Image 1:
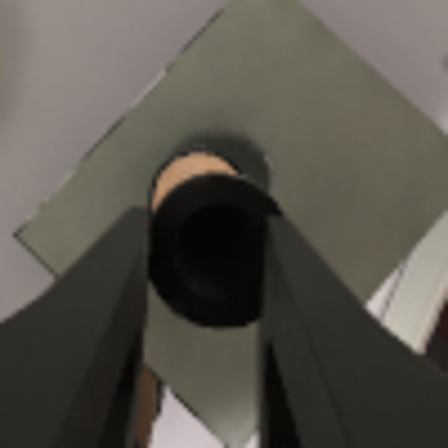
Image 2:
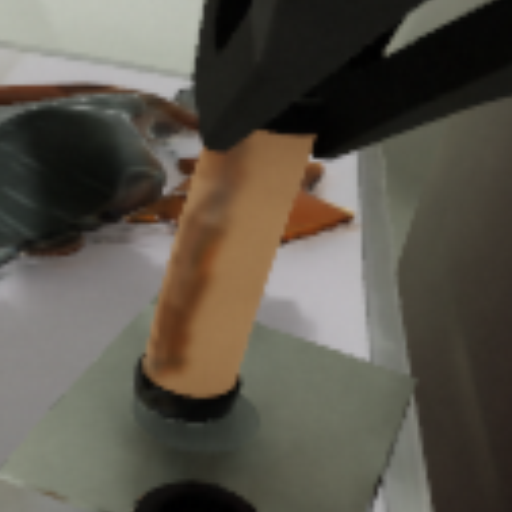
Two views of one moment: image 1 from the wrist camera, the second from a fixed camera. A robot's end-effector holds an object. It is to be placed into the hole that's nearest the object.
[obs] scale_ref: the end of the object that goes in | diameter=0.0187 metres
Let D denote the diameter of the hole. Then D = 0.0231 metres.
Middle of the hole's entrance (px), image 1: (217, 190)
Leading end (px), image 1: (198, 197)
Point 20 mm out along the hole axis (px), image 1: (218, 203)
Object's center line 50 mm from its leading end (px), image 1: (205, 233)
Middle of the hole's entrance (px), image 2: (196, 412)
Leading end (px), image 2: (184, 394)
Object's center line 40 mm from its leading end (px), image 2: (237, 176)
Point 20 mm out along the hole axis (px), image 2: (217, 313)
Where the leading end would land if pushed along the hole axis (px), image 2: (179, 417)
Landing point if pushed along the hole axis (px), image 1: (198, 194)
